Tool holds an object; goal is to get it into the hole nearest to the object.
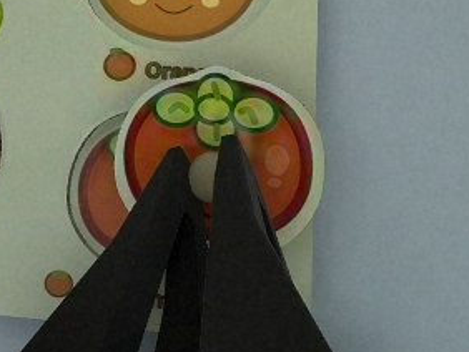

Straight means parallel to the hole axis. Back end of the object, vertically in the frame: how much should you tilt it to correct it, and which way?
6°, up
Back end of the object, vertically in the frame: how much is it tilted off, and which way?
6°, down
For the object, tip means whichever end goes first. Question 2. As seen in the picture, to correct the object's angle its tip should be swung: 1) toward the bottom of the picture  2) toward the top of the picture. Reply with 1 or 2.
1
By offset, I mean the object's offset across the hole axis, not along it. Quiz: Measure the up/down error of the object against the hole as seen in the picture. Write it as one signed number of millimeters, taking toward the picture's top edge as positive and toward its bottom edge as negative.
+9 mm
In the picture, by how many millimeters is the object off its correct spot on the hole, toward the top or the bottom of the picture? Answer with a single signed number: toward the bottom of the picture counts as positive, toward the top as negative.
-9 mm
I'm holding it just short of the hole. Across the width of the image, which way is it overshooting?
To the right.
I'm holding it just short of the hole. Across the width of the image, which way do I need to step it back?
To the left.
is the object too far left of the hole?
no
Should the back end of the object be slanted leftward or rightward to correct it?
It should be slanted rightward.
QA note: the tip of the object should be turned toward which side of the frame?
Left
